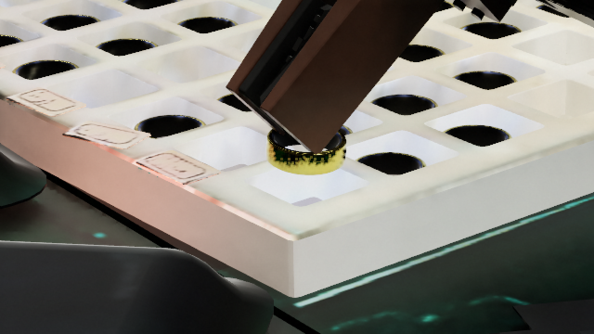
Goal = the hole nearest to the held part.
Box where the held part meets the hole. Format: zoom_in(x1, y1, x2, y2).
zoom_in(130, 50, 380, 300)
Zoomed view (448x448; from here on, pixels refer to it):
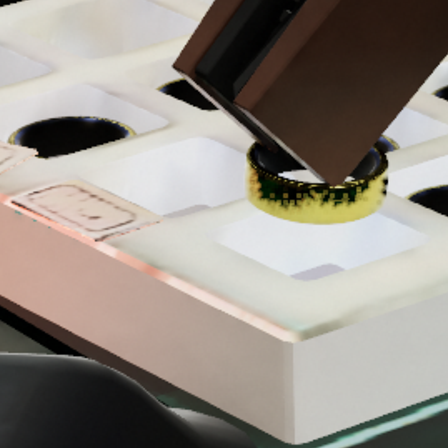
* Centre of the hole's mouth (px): (317, 236)
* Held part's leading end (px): (315, 196)
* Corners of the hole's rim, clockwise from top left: (201, 233), (329, 193), (434, 239), (305, 282)
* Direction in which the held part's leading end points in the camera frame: [-0.05, 0.91, 0.42]
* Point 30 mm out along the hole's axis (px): (314, 65)
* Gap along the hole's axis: 0.007 m
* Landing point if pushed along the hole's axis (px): (315, 236)
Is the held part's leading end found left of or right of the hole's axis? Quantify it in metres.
0.000 m
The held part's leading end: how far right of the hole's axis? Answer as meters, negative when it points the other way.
0.000
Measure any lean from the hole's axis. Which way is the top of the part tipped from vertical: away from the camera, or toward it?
toward
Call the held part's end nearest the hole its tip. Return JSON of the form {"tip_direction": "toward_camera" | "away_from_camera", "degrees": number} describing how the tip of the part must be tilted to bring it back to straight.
{"tip_direction": "toward_camera", "degrees": 3}
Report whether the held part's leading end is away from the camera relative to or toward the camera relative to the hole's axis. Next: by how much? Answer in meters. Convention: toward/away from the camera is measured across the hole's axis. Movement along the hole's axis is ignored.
0.000 m
